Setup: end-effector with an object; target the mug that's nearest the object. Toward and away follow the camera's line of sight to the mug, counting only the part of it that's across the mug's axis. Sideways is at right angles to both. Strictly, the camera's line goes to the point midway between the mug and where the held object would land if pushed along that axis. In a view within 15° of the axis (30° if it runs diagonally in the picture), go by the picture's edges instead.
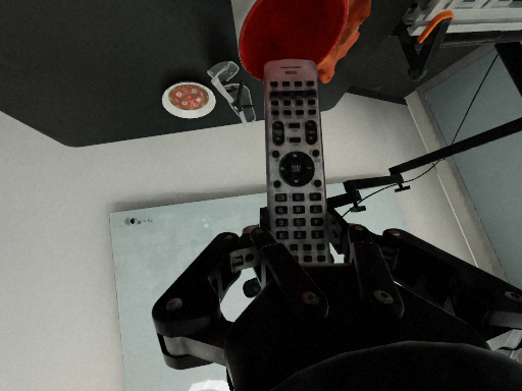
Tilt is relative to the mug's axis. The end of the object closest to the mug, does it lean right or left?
It leans right.
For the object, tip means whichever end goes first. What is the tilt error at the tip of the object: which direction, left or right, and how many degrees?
Right, 12°
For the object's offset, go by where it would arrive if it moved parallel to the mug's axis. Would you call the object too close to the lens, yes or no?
No
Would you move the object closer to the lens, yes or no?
Yes
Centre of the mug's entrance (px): (291, 42)
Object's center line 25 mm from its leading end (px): (289, 89)
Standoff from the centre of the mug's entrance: 2.8 mm
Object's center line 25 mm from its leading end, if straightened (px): (295, 87)
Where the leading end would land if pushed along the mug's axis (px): (287, 61)
